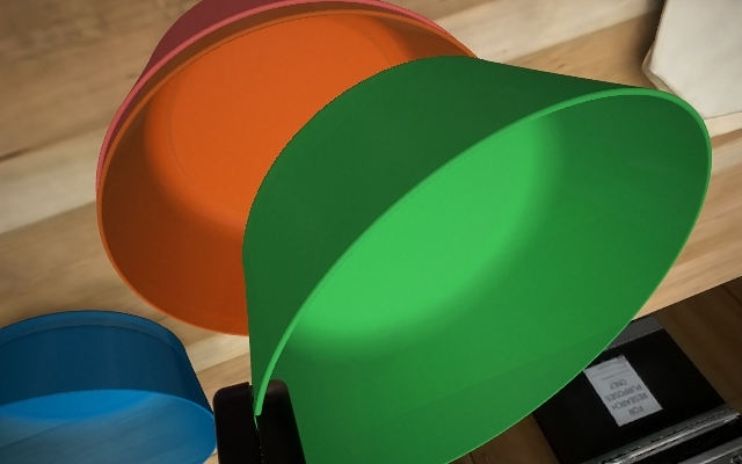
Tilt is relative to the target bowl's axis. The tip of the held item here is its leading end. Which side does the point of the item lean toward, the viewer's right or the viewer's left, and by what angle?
The viewer's left, 9.8°
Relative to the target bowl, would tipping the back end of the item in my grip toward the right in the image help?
No
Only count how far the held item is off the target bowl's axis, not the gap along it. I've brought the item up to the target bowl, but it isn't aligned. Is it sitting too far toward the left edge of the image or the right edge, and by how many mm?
The right edge, 20.0 mm
